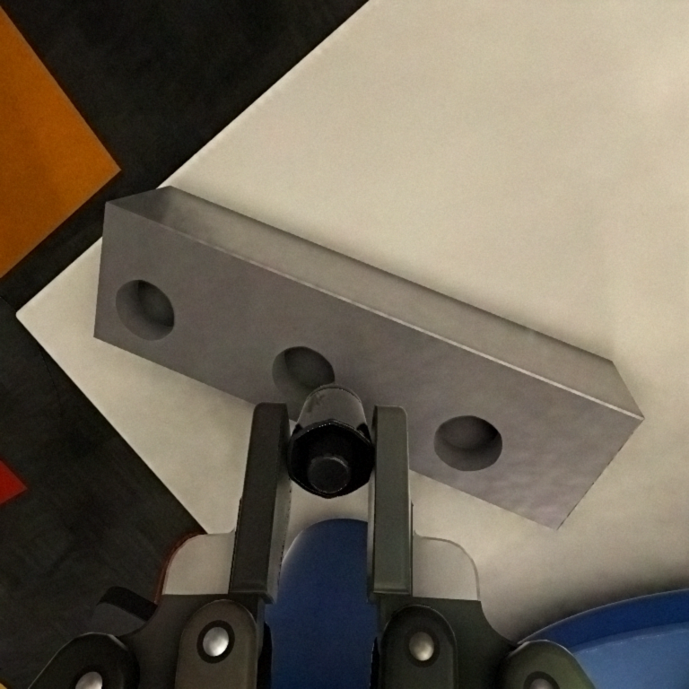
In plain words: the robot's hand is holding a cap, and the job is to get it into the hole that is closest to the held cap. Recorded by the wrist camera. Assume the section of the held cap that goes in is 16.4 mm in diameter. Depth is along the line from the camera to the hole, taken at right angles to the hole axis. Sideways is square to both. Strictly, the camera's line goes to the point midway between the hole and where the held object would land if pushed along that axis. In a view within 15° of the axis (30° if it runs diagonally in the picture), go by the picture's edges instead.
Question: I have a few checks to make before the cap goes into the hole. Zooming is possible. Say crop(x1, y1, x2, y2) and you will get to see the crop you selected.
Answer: crop(220, 310, 470, 560)
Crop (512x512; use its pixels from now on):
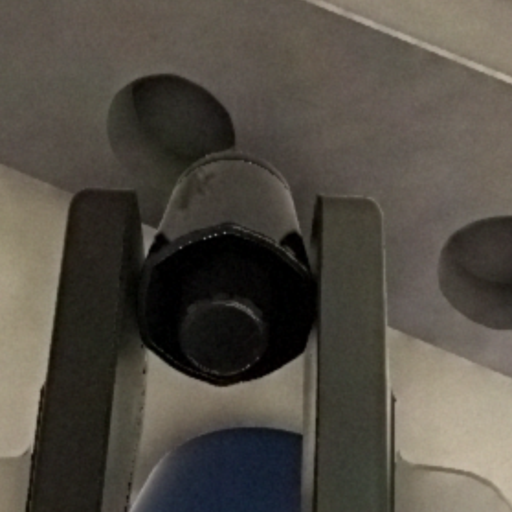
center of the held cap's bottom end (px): (232, 205)
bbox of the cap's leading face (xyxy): [170, 149, 293, 260]
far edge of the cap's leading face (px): (206, 255)
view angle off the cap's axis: 27°
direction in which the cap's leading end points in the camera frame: [0.01, -0.33, 0.94]
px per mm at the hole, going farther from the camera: 6.3
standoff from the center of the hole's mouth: 11.2 mm
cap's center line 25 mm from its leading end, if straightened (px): (172, 339)
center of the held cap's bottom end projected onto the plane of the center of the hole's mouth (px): (252, 160)
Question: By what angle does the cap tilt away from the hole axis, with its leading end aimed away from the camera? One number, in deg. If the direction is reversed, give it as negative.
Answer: 11
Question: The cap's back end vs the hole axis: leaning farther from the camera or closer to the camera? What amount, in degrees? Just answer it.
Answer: closer, 11°
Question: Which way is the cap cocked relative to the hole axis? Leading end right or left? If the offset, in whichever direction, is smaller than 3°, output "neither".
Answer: left
